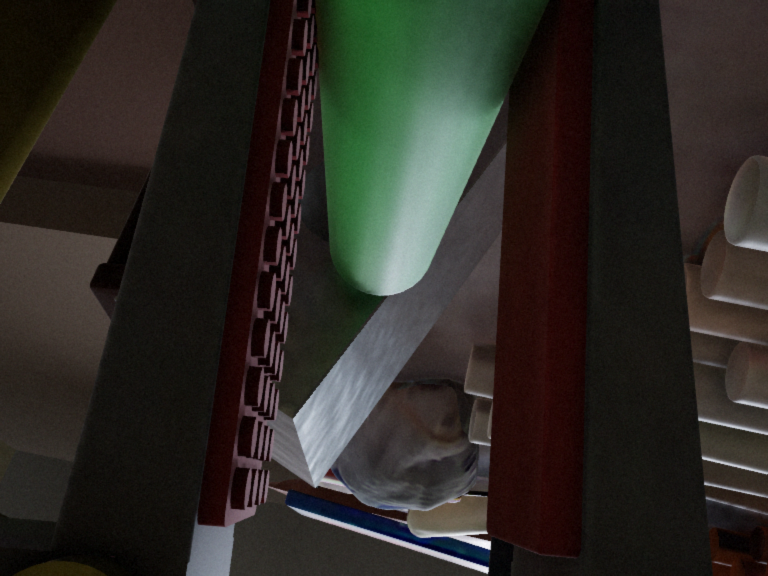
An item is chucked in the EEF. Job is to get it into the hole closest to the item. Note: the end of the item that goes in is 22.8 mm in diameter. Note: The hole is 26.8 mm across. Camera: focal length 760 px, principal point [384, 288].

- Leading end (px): [381, 246]
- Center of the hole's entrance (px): [354, 198]
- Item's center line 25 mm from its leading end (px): [388, 210]
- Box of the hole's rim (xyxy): [297, 153, 411, 246]
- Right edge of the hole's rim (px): [411, 195]
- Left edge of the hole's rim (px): [296, 200]
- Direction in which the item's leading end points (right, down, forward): [-0.05, 0.22, 0.97]
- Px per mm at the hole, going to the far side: 3.5
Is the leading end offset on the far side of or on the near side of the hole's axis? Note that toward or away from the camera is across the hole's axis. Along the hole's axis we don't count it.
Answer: Near side
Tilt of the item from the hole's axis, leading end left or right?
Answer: Left
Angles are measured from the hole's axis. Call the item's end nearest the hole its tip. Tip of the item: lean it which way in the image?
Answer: Right
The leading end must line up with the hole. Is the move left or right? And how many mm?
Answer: 5.7 mm left
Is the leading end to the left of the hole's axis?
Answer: No
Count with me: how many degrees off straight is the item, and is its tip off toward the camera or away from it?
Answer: 17 degrees, away from the camera.
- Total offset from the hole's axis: 16.7 mm
